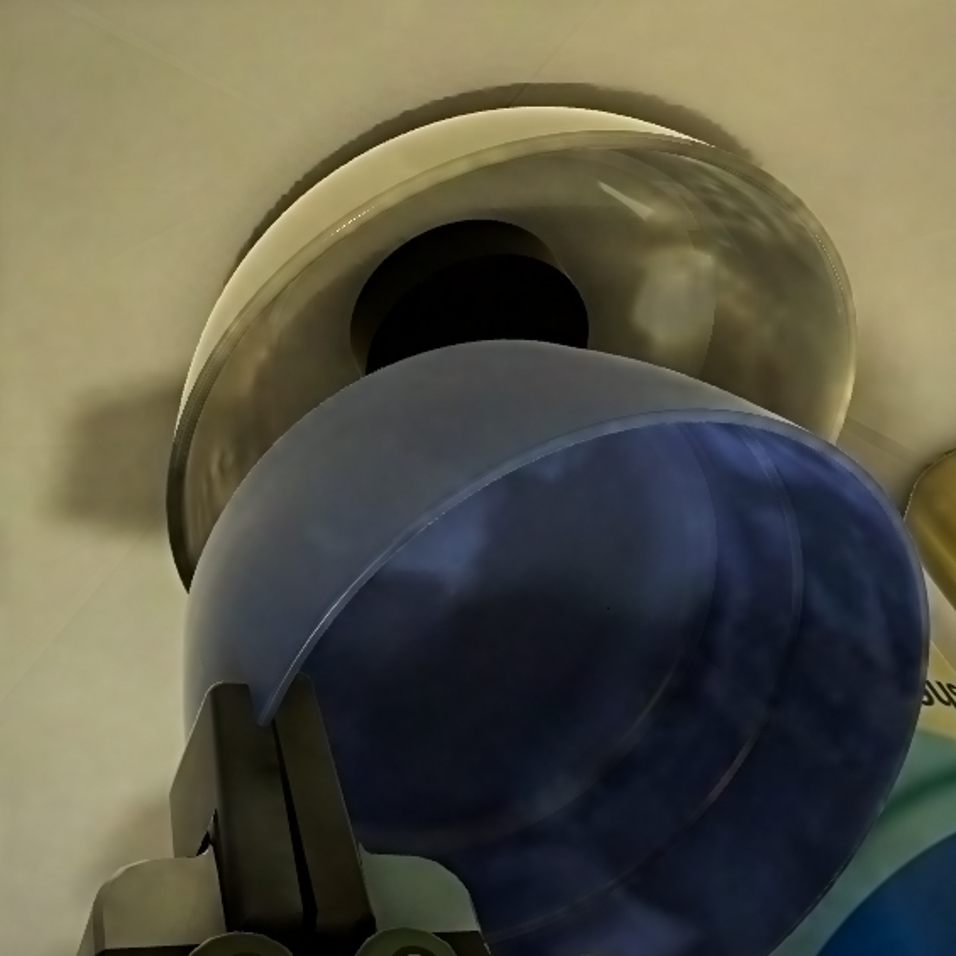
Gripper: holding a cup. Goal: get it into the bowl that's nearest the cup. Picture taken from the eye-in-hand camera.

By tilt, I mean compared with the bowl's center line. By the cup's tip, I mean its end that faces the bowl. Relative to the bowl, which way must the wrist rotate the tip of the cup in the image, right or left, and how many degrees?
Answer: Right, 11.5 degrees
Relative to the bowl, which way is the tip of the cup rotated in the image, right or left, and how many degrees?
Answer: Left, 11.5 degrees
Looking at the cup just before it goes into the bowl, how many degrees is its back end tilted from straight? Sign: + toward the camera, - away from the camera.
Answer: +14.3°
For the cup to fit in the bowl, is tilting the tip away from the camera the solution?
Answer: No
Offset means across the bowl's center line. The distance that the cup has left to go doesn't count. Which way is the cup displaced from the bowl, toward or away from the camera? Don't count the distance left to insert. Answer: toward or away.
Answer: toward
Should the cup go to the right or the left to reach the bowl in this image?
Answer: The right
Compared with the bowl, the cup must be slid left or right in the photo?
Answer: Right
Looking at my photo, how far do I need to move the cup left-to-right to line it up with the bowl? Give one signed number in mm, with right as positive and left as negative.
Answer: +22.4 mm
